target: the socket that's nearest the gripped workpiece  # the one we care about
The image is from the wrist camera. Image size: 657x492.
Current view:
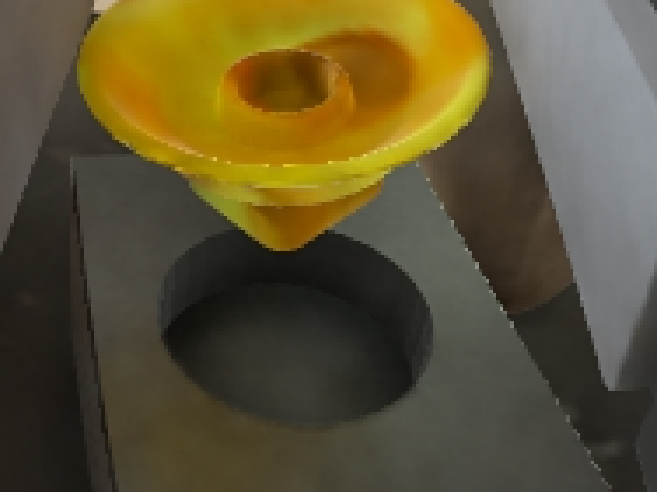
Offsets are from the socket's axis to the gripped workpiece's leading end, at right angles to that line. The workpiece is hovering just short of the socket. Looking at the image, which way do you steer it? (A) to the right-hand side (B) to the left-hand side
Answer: A
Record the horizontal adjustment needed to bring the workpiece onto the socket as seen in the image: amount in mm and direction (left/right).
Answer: 3.4 mm right
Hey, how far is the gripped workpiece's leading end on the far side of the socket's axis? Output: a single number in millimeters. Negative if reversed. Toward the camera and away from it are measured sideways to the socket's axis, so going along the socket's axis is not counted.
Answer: 3.4
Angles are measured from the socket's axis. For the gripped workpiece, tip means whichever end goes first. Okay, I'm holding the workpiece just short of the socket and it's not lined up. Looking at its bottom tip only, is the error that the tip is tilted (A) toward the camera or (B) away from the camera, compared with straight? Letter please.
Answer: B
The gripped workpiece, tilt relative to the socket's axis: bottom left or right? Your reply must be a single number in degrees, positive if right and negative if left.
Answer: 8
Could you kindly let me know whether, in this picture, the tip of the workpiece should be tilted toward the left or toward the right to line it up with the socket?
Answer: The tip should be tilted toward the left.
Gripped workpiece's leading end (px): (286, 188)
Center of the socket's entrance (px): (297, 314)
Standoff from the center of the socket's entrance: 14.2 mm
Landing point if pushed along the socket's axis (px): (269, 287)
